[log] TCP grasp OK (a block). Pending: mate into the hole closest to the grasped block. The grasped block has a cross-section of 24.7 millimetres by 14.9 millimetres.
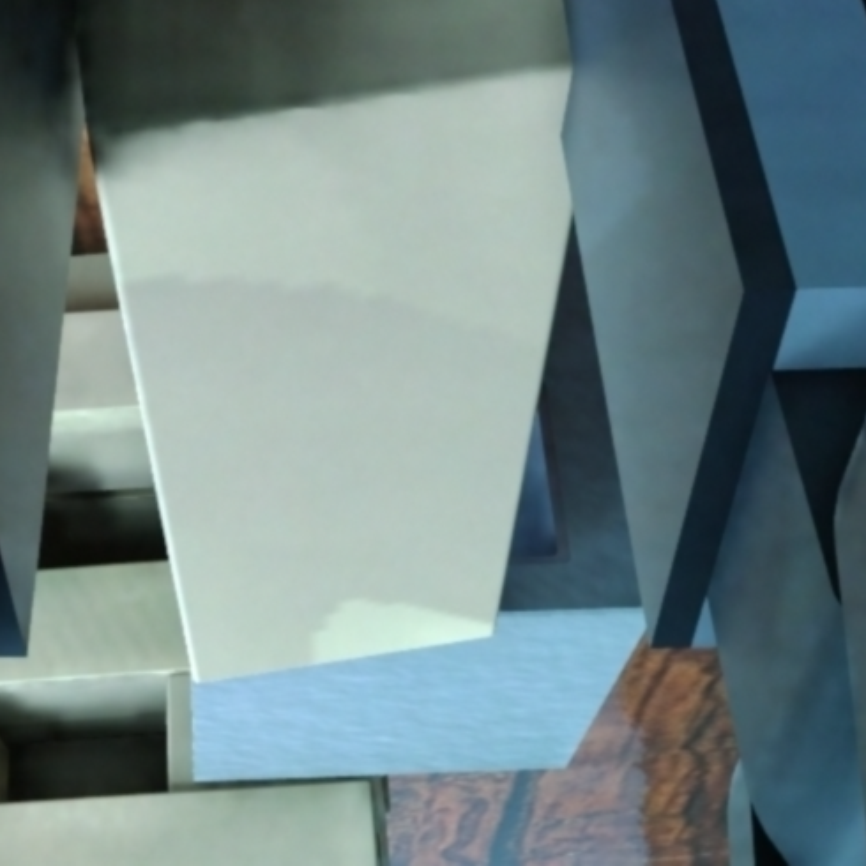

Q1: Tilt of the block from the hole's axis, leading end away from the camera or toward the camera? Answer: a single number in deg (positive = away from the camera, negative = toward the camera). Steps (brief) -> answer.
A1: Leading end at (330, 575)
50 mm back along its center line: (325, 249)
If it were straight, that would be at (378, 261)
The difference has a component of 3.2 px away from the camera
At about 14.15 px/mm, that's 3.2 / 14.15 = 0.2 mm
Its back end leans asin(0.2 / 50) = 0° that way
=> 0

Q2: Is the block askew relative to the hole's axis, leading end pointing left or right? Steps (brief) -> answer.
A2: Leading end at (330, 575)
50 mm back along its center line: (325, 249)
If it were straight, that would be at (378, 261)
The difference has a component of 54.2 px left
At about 16.65 px/mm, that's 54.2 / 16.65 = 3.3 mm
Its back end leans asin(3.3 / 50) = 4° that way, so its leading end points right
=> Right

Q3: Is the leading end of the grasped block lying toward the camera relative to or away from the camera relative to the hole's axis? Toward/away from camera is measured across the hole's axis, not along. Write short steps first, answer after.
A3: Leading end at (330, 575), hole at (401, 472)
Gap along the axis ≈ 10.8 mm
Pushed straight in, it lands at (322, 621)
Its miss has a component of 161.6 px toward the camera
Scale that way ≈ 10.37 px/mm
Offset = 161.6 / 10.37 = 15.6 mm
=> Toward

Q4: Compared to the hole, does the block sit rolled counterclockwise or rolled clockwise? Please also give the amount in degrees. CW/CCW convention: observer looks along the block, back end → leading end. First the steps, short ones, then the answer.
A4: Across its leading end, its midline runs from (182, 598) to (475, 552)
Matched to the hole, that would run from (181, 583) to (478, 567)
So it's rolled about 6° counterclockwise
=> 6° counterclockwise

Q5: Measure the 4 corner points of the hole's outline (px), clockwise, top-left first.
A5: (252, 393), (534, 386), (558, 556), (259, 565)

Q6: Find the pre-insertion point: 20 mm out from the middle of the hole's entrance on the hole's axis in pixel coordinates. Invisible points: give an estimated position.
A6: (423, 371)

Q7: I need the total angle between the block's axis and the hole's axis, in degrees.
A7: 4
